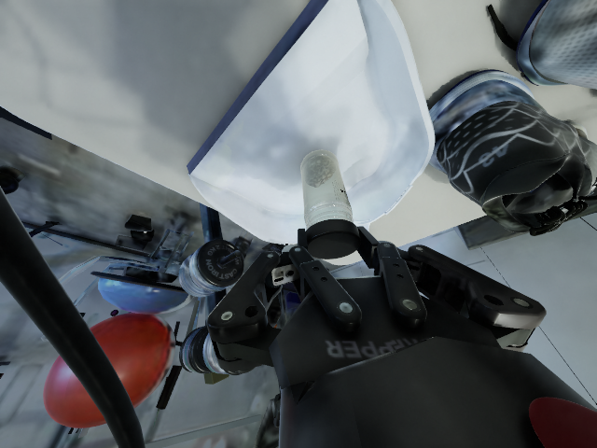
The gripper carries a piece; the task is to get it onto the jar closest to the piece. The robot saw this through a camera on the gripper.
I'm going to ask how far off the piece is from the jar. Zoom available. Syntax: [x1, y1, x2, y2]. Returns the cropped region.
[280, 180, 380, 280]
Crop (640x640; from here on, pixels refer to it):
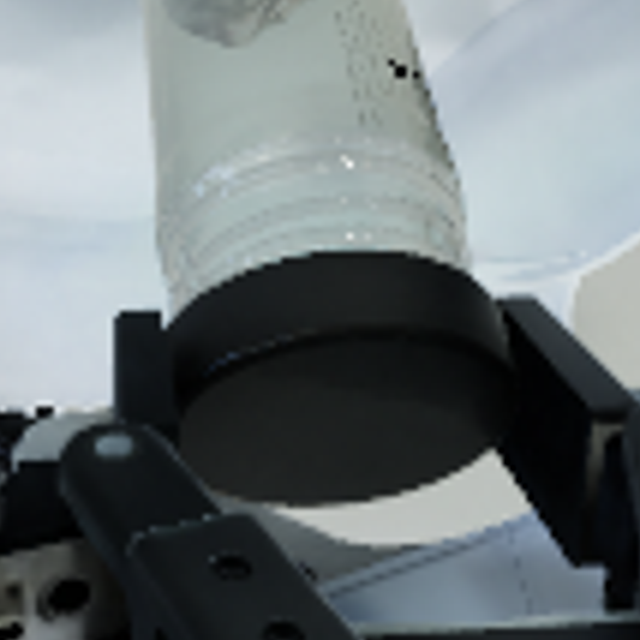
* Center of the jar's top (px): (324, 324)
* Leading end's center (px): (325, 353)
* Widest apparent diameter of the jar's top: 294 px
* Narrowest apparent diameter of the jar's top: 161 px
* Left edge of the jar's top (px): (182, 348)
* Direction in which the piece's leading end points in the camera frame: [-0.03, -0.80, 0.60]
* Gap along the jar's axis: 5.5 mm
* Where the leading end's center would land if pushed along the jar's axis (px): (319, 322)
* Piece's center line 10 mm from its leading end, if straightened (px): (335, 413)
